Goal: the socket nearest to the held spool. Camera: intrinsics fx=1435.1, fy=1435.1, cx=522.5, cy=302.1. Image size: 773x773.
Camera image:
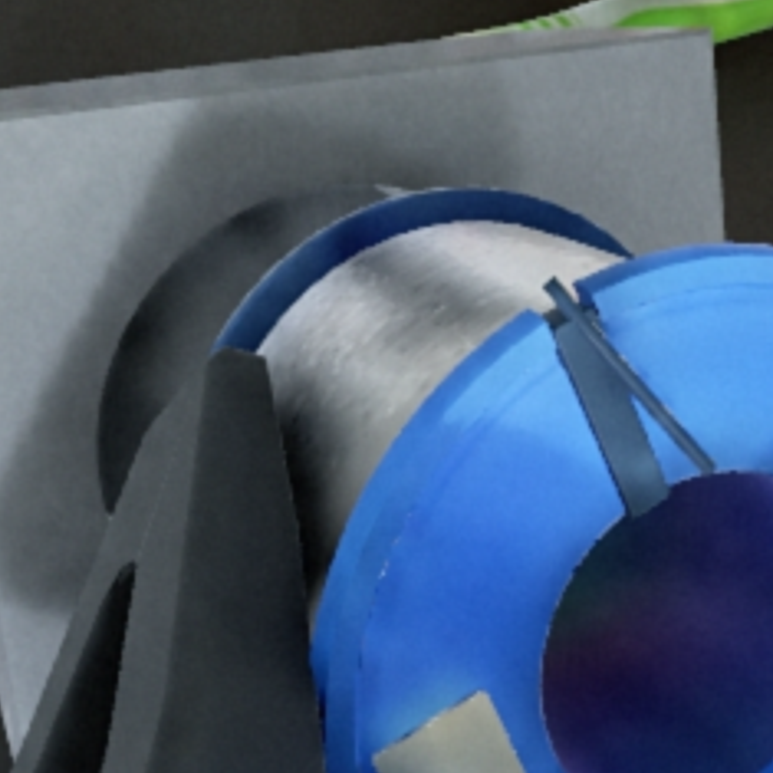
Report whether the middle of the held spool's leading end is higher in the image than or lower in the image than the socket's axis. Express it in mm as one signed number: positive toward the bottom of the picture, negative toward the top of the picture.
-3
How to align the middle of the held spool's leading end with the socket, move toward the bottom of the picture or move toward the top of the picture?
Down
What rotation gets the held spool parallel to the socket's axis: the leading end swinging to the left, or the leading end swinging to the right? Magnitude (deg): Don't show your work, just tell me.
0°
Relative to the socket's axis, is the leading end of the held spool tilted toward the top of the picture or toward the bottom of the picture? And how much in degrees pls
1° up
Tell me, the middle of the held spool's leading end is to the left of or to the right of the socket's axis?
Right
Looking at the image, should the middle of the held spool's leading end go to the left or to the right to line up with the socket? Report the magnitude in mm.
1 mm left
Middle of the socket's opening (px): (348, 427)
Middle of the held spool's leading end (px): (452, 460)
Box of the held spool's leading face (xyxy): [175, 186, 688, 719]
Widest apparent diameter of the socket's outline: 495 px
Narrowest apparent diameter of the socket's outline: 448 px
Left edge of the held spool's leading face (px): (175, 497)
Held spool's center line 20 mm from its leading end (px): (555, 536)
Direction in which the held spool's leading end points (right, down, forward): [-0.42, -0.18, 0.89]
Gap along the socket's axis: 24 mm
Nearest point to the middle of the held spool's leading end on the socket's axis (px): (437, 496)
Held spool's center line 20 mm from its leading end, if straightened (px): (557, 533)
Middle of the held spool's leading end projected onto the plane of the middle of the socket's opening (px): (361, 397)
